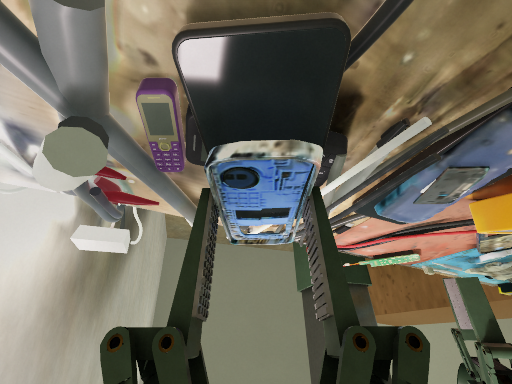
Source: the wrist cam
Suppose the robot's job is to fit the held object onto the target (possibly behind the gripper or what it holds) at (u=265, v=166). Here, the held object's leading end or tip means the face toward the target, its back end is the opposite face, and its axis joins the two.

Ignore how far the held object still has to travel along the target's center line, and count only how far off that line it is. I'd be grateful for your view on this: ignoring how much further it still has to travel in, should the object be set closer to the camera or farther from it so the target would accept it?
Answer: closer

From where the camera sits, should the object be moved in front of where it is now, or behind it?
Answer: in front

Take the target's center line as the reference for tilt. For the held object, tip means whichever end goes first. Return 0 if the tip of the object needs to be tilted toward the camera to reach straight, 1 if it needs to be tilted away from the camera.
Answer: 1

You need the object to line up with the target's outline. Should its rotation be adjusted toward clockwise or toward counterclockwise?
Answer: It should be adjusted toward counterclockwise.

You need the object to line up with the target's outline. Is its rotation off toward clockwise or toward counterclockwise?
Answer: It's off toward clockwise.

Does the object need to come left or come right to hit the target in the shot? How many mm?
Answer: Right, 1.6 mm

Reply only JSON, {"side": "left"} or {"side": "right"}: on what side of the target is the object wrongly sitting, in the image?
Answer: {"side": "left"}
